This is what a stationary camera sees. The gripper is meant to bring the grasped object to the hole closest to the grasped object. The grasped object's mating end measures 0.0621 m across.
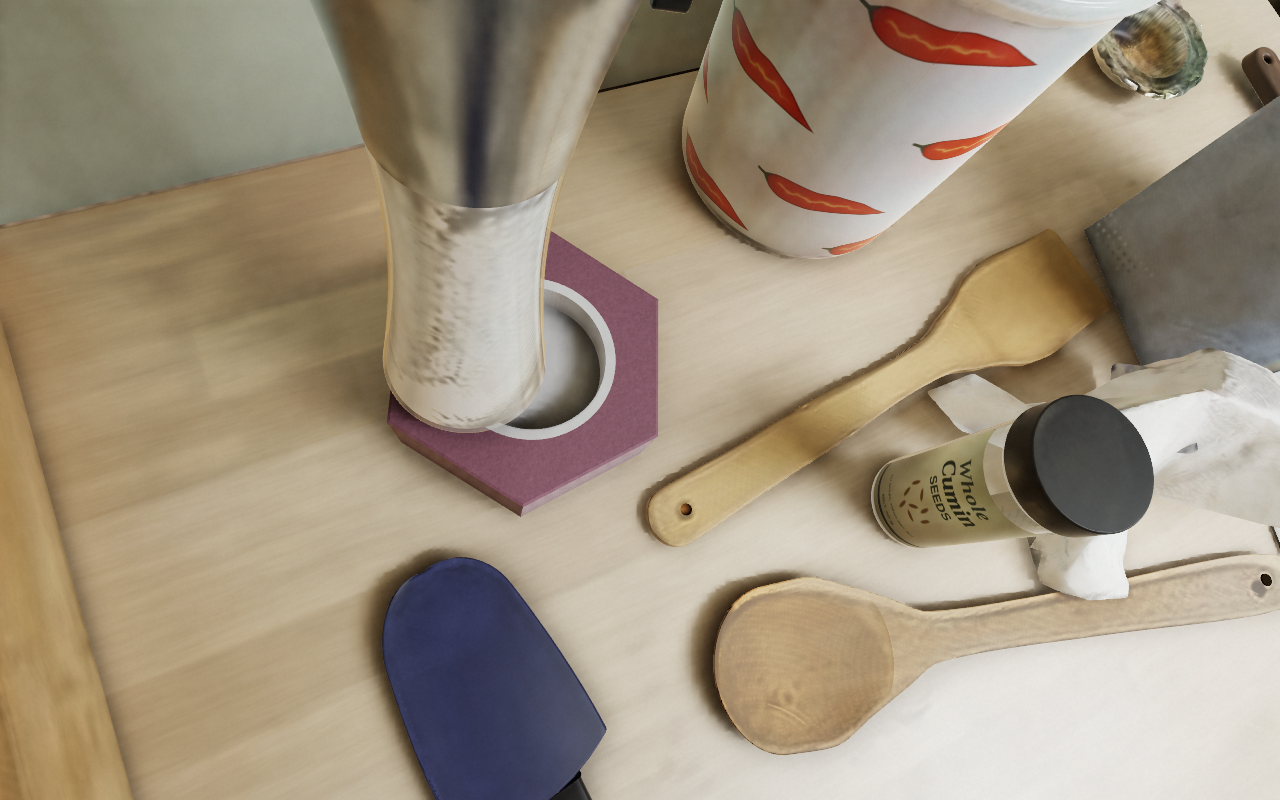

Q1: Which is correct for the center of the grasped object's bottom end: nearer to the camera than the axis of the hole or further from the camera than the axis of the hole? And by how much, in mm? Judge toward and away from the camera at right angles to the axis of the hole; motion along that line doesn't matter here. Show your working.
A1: Bottom at [466, 359], hole at [531, 356]
Gap along the axis ≈ 10.3 mm
Pushed straight in, it lands at [468, 367]
Its miss has a component of 11.3 px nearer to the camera
Scale that way ≈ 2.3 px/mm
Offset = 11.3 / 2.3 = 4.9 mm
Answer: Nearer, 4.9 mm
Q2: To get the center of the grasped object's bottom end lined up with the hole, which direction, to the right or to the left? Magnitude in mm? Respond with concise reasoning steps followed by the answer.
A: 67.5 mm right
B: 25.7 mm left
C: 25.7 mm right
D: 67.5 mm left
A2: Bottom at [466, 359], hole at [531, 356]
Gap along the axis ≈ 10.3 mm
Pushed straight in, it lands at [468, 367]
Its miss has a component of 63.7 px to the left
Scale that way ≈ 2.48 px/mm
Offset = 63.7 / 2.48 = 25.7 mm
Answer: C
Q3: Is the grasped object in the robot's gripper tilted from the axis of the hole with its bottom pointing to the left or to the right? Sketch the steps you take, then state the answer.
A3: Bottom at [466, 359]
50 mm back along its center line: [467, 295]
If it were straight, that would be at [459, 309]
The difference has a component of 8.7 px to the right
At about 3.2 px/mm, that's 8.7 / 3.2 = 2.7 mm
Its top leans asin(2.7 / 50) = 3° that way, so its bottom points to the left
Answer: Left
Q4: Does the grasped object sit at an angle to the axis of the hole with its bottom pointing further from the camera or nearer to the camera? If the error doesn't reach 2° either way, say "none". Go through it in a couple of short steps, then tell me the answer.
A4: If it were straight, the grasped object would be seen about 19° from end-on
It's seen about 24° from end-on
Its top leans 24 - 19 = 5° further from the camera, so its bottom points nearer to the camera
Answer: Nearer
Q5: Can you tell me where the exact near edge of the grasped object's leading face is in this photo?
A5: [466, 434]
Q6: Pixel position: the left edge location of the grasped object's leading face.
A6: [382, 356]
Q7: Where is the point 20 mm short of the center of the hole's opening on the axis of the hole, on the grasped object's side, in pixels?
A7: [533, 339]
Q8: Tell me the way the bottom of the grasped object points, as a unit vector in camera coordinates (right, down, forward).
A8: [-0.24, 0.36, 0.90]
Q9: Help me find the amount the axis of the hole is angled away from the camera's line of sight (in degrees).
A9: 19°
